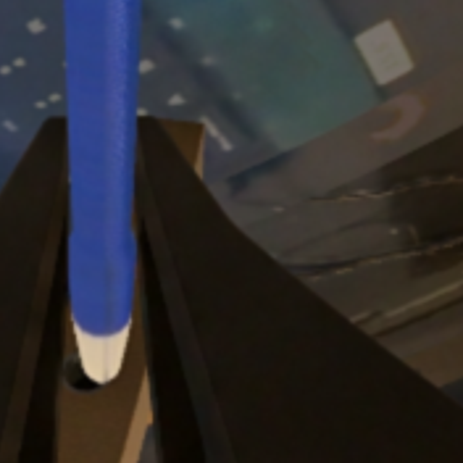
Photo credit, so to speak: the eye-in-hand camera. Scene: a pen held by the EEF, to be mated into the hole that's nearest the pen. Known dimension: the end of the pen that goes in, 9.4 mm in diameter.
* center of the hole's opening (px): (85, 372)
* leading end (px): (101, 378)
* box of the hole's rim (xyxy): [63, 353, 108, 390]
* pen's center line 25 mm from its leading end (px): (101, 334)
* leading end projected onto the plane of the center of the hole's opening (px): (101, 378)

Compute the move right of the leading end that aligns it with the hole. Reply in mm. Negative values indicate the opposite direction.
-3.4

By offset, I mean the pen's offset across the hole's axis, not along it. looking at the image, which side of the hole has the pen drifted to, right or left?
right

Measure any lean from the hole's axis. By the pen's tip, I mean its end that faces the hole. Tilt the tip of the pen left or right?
Right

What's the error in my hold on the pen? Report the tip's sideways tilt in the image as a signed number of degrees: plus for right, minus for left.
-4°

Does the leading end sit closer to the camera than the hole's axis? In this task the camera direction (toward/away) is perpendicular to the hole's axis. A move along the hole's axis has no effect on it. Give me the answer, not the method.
yes

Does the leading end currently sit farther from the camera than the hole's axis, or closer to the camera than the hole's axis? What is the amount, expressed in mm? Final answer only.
2.5 mm closer

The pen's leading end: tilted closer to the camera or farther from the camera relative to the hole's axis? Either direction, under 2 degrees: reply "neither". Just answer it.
neither

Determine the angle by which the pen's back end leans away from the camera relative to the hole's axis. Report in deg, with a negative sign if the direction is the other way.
-1
